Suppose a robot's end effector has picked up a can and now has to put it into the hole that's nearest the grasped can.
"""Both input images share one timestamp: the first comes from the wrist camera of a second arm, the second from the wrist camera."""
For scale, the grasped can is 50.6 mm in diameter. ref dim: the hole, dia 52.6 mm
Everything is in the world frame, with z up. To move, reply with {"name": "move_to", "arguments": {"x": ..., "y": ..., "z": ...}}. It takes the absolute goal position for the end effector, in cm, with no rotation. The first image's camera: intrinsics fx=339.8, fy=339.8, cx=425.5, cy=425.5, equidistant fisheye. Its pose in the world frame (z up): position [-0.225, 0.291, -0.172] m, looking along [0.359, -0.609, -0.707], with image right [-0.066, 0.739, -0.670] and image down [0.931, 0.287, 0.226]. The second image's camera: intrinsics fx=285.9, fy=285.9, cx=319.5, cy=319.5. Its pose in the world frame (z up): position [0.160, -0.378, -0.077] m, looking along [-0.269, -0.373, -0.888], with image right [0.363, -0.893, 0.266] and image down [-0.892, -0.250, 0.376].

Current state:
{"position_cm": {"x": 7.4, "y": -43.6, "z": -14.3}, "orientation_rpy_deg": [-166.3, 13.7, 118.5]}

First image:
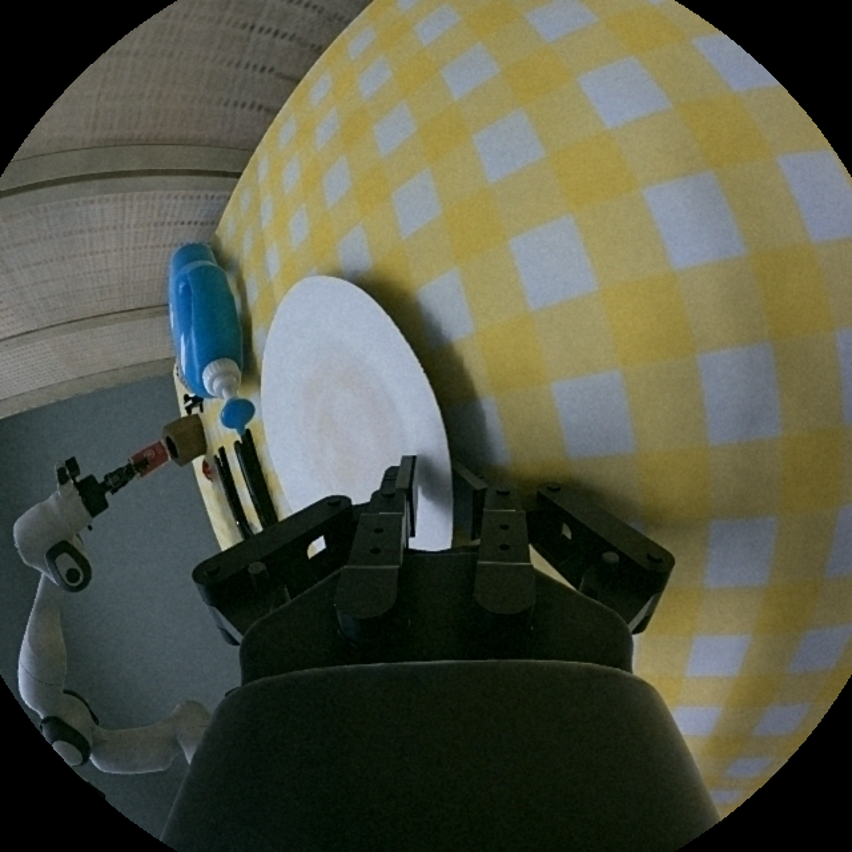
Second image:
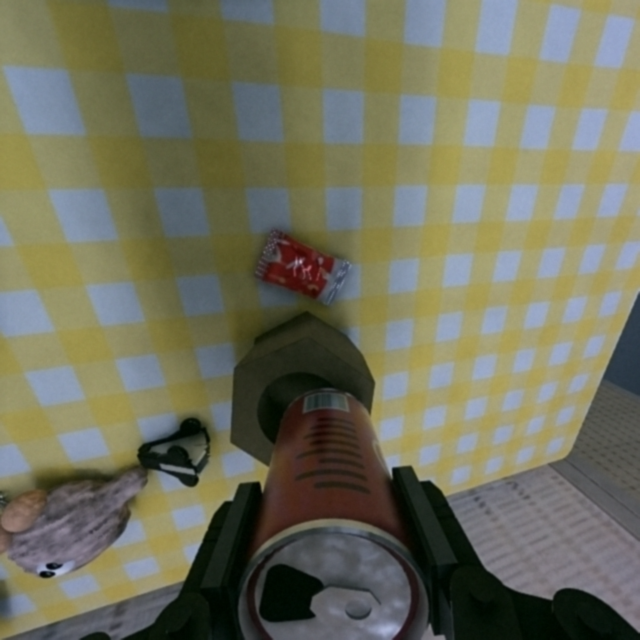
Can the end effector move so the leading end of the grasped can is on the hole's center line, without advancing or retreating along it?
{"name": "move_to", "arguments": {"x": 7.0, "y": -42.2, "z": -14.8}}
